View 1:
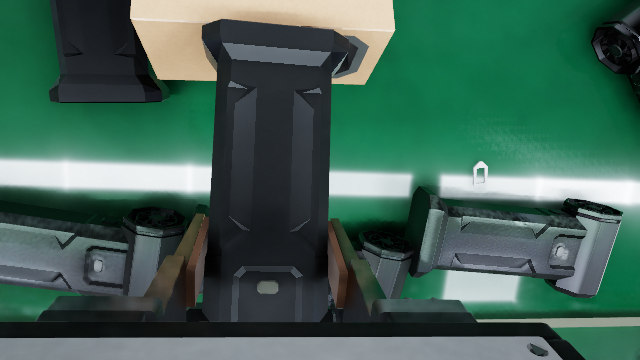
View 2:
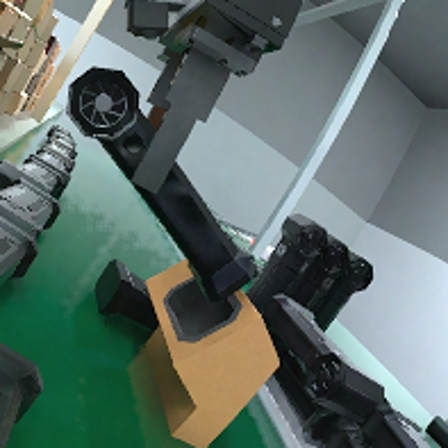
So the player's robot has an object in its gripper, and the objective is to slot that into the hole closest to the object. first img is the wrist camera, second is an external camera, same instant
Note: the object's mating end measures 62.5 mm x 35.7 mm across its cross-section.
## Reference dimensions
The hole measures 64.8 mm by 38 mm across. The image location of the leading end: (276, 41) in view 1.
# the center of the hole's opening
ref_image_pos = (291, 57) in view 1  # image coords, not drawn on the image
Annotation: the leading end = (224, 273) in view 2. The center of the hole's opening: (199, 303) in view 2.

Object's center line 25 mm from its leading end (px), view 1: (273, 95)
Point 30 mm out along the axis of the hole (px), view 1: (293, 112)
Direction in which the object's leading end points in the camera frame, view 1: [0.03, -0.99, 0.11]
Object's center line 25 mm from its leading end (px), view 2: (204, 244)
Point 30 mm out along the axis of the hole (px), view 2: (180, 266)
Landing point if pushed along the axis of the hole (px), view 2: (227, 279)
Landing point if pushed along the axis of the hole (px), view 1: (275, 30)
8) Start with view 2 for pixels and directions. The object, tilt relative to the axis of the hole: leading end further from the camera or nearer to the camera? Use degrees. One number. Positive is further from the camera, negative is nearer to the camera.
-3
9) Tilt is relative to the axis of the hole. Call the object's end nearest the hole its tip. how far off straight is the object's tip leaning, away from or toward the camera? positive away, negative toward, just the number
-3°
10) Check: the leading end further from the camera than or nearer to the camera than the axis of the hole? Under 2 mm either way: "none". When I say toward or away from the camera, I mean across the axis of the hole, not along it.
Further
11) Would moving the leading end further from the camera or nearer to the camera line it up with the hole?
Nearer
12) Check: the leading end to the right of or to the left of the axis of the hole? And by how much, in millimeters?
23.0 mm right
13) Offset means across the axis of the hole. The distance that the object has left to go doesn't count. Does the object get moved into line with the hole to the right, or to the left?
left
